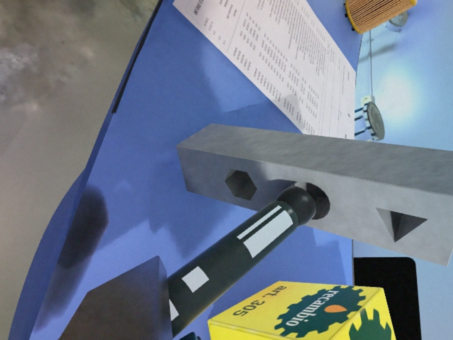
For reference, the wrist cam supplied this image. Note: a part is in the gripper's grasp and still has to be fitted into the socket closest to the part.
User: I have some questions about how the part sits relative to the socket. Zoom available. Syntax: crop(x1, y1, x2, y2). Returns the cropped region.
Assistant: crop(200, 160, 360, 320)
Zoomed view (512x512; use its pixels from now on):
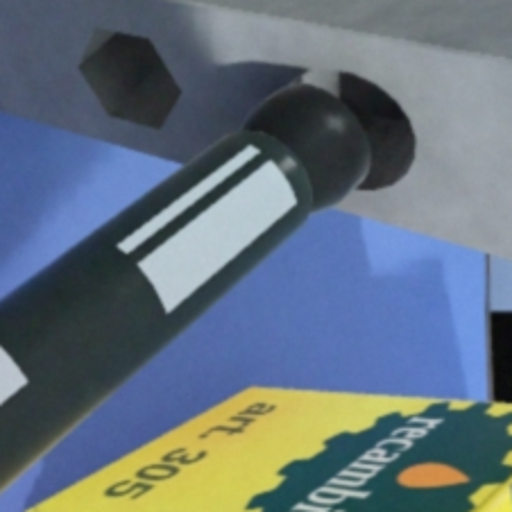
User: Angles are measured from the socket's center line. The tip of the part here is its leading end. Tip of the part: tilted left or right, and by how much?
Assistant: Right by 11.4°
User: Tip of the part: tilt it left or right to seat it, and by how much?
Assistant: Left by 11.4°
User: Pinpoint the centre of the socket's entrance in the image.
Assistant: (343, 131)
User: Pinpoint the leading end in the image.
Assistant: (324, 131)
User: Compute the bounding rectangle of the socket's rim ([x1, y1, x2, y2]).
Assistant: [277, 70, 415, 190]
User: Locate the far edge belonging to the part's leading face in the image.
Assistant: (303, 163)
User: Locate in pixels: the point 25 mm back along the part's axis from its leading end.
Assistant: (216, 218)
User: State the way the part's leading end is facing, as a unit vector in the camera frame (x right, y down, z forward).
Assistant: [0.71, -0.39, 0.58]
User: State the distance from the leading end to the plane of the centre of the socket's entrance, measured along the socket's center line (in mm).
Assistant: 3.6
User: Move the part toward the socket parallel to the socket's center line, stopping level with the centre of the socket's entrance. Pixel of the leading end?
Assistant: (333, 118)
